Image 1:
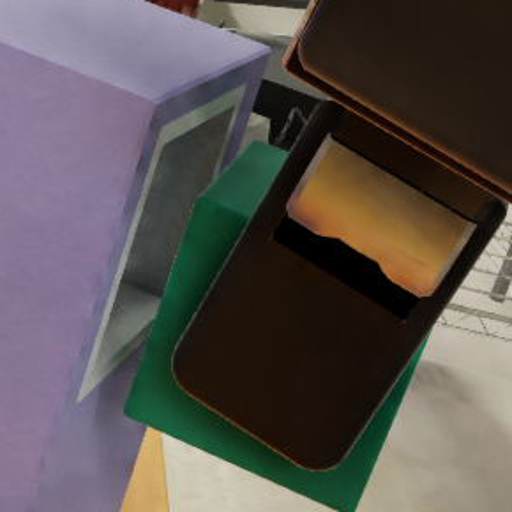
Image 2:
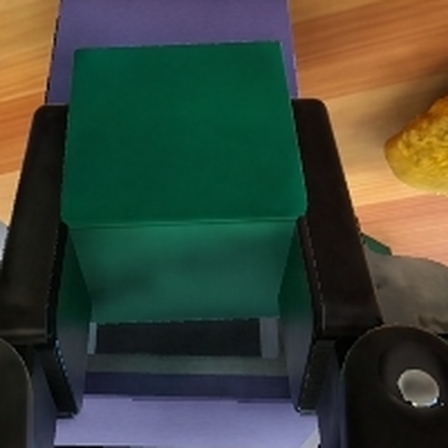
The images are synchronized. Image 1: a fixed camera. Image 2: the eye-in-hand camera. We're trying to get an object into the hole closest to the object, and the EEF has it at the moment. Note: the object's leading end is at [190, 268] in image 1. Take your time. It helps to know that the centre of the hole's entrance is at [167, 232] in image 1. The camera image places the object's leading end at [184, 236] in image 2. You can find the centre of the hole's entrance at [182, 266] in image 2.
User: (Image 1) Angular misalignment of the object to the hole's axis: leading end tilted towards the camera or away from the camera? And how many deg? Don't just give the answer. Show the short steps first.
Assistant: If it were straight, the object would be seen about 79° from end-on
It's seen about 82° from end-on
Its rear end leans 82 - 79 = 3° away from the camera, so its leading end points towards the camera
So: Towards, 3 deg
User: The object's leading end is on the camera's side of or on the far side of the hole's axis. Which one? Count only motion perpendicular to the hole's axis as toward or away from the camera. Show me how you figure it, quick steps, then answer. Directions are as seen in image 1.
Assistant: Image 1: leading end at [190, 268], hole at [167, 232]
Image 2: leading end at [184, 236], hole at [182, 266]
Let g be the gap along the axis, d the offset away from image 1's camera, and s the offset downward in image 1
s ≈ 3.1 mm
In image 1 it looks 4.3 mm out along the axis: 0.98 g + 0.22 d = 4.3
In image 2 it looks -0.1 mm across the axis (right is positive): -0.96 d + 0.29 s = -0.1
Solving: g = 4.2 mm, d = 1.0 mm
So: Far side
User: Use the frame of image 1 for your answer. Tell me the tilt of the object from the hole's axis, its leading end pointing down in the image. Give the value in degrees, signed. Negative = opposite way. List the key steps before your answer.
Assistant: Leading end at [190, 268]
20 mm back along its center line: [339, 331]
If it were straight, that would be at [339, 331]
The difference has a component of 0.3 px down in the image
At about 8.25 px/mm, that's 0.3 / 8.25 = 0.0 mm
Its rear end leans asin(0.0 / 20) = 0° that way
So: 0
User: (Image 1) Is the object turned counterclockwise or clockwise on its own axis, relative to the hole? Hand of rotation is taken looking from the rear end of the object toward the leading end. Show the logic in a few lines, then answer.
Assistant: Across its leading end, its midline runs from [155, 367] to [226, 164]
Matched to the hole, that would run from [154, 368] to [227, 163]
So it's rolled about 2° counterclockwise
So: Counterclockwise
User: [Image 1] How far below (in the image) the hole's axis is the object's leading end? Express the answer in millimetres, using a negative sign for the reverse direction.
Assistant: 3.1
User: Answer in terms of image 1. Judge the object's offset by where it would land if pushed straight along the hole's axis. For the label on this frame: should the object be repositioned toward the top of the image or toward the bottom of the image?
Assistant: Top
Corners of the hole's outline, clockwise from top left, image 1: [162, 145], [235, 104], [171, 302], [90, 377]
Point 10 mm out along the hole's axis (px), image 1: [240, 262]
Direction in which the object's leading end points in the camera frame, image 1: [-0.91, -0.37, 0.19]
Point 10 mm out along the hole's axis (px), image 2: [184, 237]
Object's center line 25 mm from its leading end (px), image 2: [180, 143]
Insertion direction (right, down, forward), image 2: [-0.02, 0.56, 0.82]
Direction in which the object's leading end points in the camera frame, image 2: [0.03, 0.58, 0.81]
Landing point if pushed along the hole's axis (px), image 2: [183, 248]
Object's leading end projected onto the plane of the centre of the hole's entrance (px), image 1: [159, 255]
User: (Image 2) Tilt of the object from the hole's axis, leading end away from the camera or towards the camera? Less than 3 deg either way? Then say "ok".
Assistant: ok
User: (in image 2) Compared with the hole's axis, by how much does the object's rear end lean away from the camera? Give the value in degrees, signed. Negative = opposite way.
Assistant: 1
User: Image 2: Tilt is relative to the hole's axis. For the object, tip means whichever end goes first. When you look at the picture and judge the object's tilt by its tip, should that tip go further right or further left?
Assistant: The tip should go further left.
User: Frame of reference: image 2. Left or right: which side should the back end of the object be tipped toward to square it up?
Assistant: Right
